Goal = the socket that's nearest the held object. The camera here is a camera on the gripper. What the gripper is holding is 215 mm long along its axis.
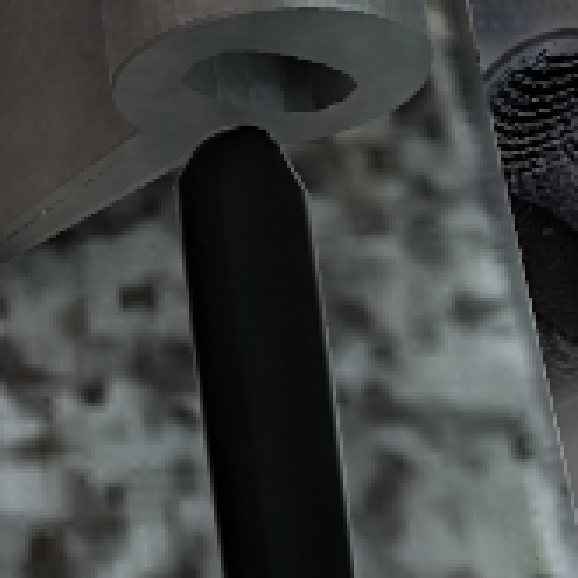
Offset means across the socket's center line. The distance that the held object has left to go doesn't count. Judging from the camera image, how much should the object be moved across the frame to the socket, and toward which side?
5 mm toward the right
